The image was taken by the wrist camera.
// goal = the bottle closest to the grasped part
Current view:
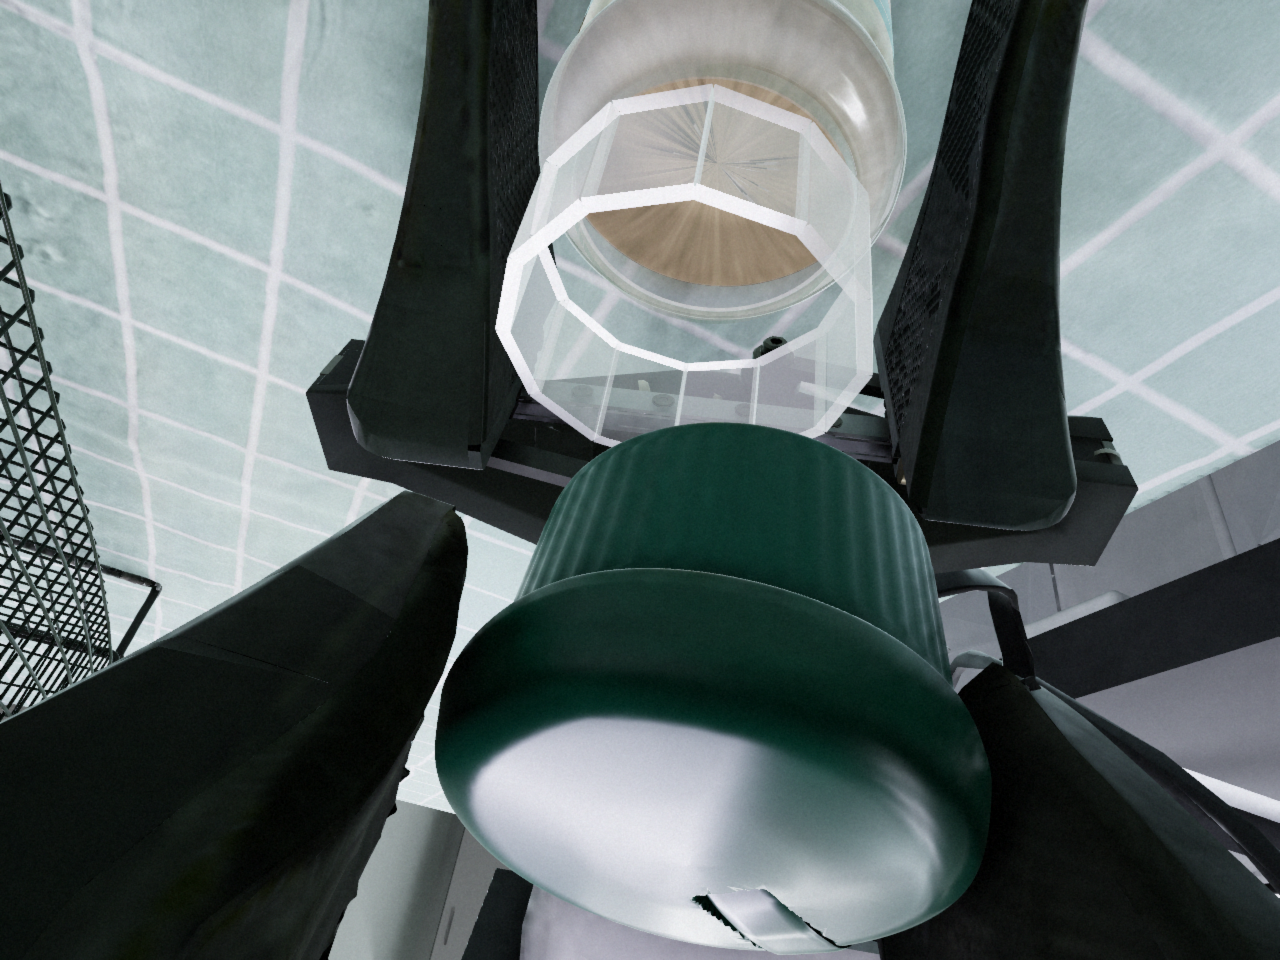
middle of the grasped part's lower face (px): x=730, y=576
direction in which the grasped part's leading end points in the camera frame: [0.18, -0.62, 0.76]
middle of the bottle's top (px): x=679, y=353
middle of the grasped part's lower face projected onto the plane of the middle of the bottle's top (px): x=741, y=463
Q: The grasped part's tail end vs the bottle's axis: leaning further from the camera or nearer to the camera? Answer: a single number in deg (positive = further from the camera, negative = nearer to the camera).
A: -15
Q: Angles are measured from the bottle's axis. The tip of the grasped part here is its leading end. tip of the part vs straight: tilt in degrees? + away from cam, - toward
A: +15°
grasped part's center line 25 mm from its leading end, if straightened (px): x=698, y=893
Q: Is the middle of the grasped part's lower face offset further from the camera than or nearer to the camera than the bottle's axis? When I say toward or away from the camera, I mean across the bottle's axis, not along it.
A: further
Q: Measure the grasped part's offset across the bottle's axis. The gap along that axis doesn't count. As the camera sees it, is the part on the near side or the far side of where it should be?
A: the far side
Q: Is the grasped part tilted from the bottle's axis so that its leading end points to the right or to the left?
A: right
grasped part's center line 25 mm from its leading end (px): x=694, y=861
